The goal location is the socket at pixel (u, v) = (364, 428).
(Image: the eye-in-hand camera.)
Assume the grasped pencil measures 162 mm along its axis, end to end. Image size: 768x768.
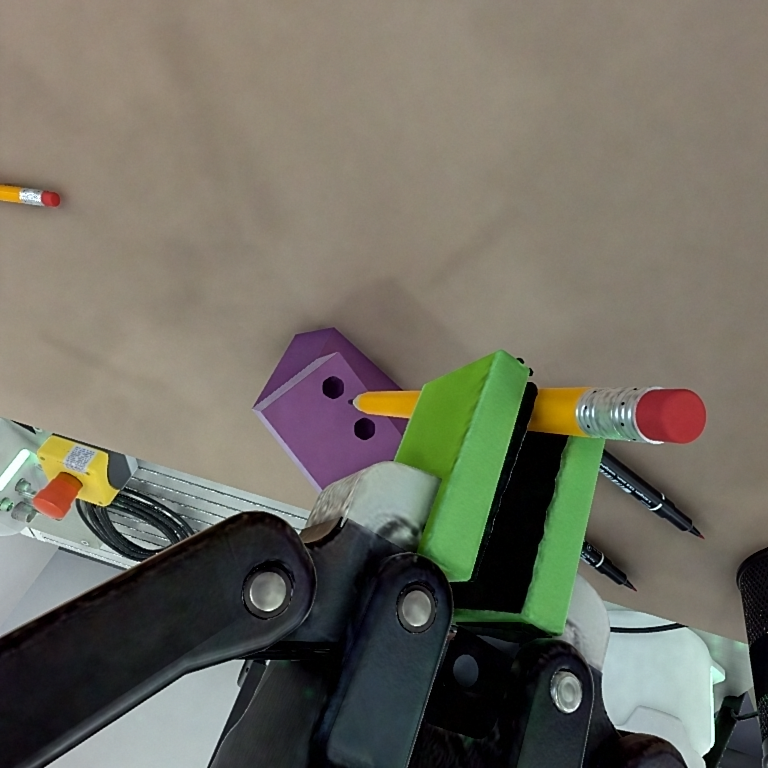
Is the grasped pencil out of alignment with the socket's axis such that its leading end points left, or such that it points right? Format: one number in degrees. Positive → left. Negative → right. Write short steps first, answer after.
Leading end at (349, 401)
50 mm back along its center line: (390, 403)
If it were straight, that would be at (387, 403)
The difference has a component of 3.6 px right
At about 3.2 px/mm, that's 3.6 / 3.2 = 1.1 mm
Its back end leans asin(1.1 / 50) = 1° that way, so its leading end points left
Answer: 1
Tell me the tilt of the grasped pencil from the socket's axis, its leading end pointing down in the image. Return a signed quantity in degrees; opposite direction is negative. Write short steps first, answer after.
Leading end at (349, 401)
50 mm back along its center line: (390, 403)
If it were straight, that would be at (387, 403)
The difference has a component of 0.0 px up in the image
At about 3.35 px/mm, that's 0.0 / 3.35 = 0.0 mm
Its back end leans asin(0.0 / 50) = 0° that way
Answer: 0
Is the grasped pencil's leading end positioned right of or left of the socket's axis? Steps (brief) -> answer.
Leading end at (349, 401), socket at (364, 428)
Gap along the axis ≈ 7.0 mm
Pushed straight in, it lands at (345, 401)
Its miss has a component of 19.2 px left
Scale that way ≈ 2.48 px/mm
Offset = 19.2 / 2.48 = 7.7 mm
Answer: left
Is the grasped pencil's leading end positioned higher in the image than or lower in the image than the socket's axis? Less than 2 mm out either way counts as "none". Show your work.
Leading end at (349, 401), socket at (364, 428)
Gap along the axis ≈ 7.0 mm
Pushed straight in, it lands at (345, 401)
Its miss has a component of 27.4 px up in the image
Scale that way ≈ 2.55 px/mm
Offset = 27.4 / 2.55 = 10.7 mm
Answer: higher
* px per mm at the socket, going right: 2.5
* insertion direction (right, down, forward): [-0.28, 0.02, 0.96]
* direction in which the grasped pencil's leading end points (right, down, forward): [-0.30, 0.02, 0.95]
